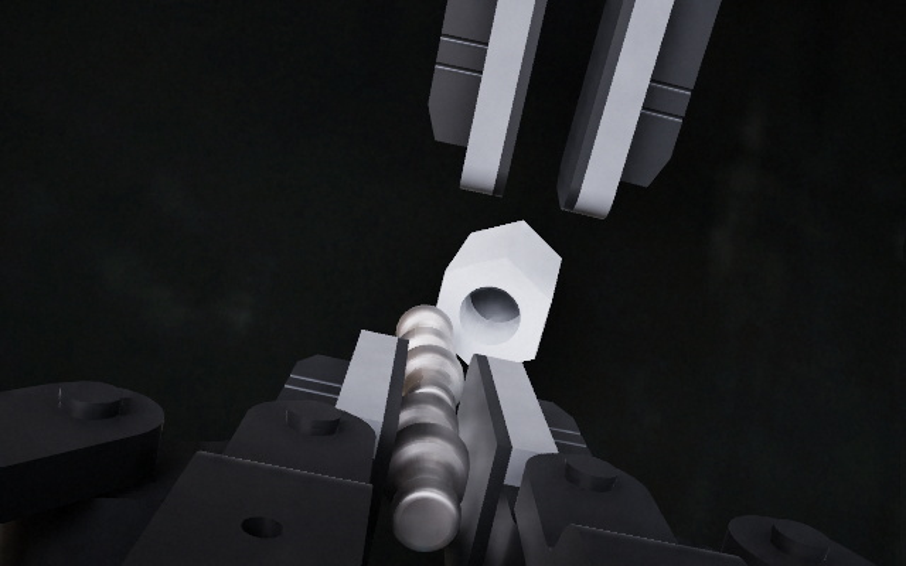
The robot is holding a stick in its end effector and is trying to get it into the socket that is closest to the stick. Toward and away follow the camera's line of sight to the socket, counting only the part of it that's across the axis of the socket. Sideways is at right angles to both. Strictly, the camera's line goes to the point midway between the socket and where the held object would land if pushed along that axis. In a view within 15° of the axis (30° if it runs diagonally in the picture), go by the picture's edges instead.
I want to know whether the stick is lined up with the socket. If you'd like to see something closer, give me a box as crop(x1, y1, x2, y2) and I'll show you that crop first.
crop(270, 210, 580, 520)
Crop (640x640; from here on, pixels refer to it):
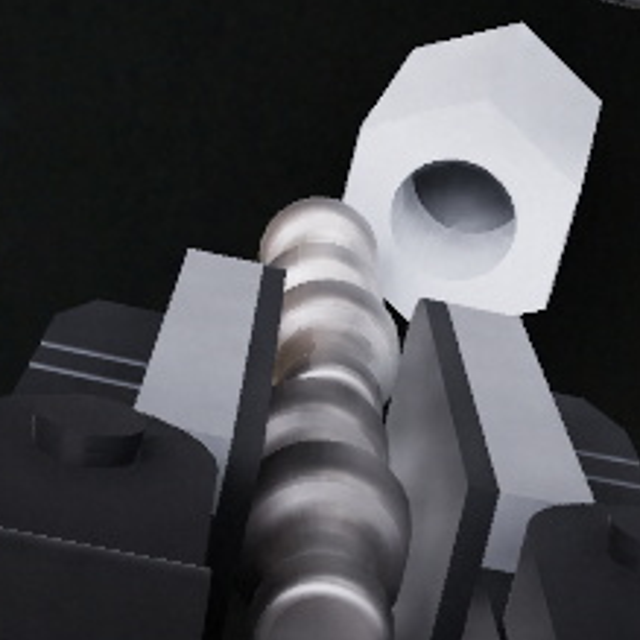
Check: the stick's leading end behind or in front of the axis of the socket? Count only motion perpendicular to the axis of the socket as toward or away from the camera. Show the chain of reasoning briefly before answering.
Leading end at (319, 253), socket at (452, 220)
Gap along the axis ≈ 2.8 mm
Pushed straight in, it lands at (325, 243)
Its miss has a component of 80.3 px away from the viewer
Scale that way ≈ 10.03 px/mm
Offset = 80.3 / 10.03 = 8.0 mm
Final answer: behind
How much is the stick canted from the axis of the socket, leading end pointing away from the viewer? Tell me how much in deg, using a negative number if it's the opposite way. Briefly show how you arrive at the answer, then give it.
Leading end at (319, 253)
50 mm back along its center line: (317, 447)
If it were straight, that would be at (168, 497)
The difference has a component of 105.6 px toward the viewer
At about 13.24 px/mm, that's 105.6 / 13.24 = 8.0 mm
Its rear end leans asin(8.0 / 50) = 9° that way, so its leading end points away from the viewer
Final answer: 9
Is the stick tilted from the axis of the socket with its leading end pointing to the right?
no
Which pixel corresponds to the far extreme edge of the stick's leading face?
(293, 305)
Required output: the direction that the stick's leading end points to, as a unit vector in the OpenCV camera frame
[-0.03, -0.20, 0.98]
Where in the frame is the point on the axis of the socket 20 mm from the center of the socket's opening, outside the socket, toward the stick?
(420, 296)
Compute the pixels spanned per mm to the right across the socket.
10.8
